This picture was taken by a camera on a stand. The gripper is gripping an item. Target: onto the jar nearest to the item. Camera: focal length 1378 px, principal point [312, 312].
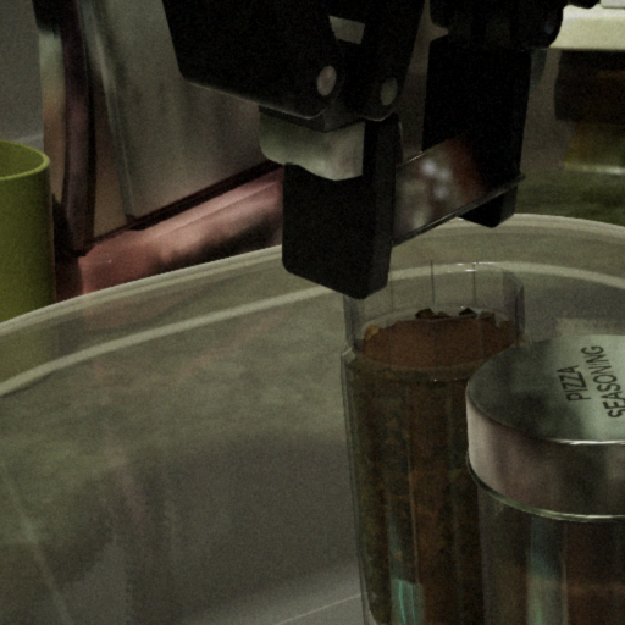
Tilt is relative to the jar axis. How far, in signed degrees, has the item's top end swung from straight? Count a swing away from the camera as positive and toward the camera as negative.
+16.0°
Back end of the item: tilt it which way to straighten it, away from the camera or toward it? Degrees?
Toward the camera, 16.0°
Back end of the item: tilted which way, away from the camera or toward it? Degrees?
Away from the camera, 16.0°
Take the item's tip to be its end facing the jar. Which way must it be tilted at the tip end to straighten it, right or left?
left
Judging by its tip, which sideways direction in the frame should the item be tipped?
Left
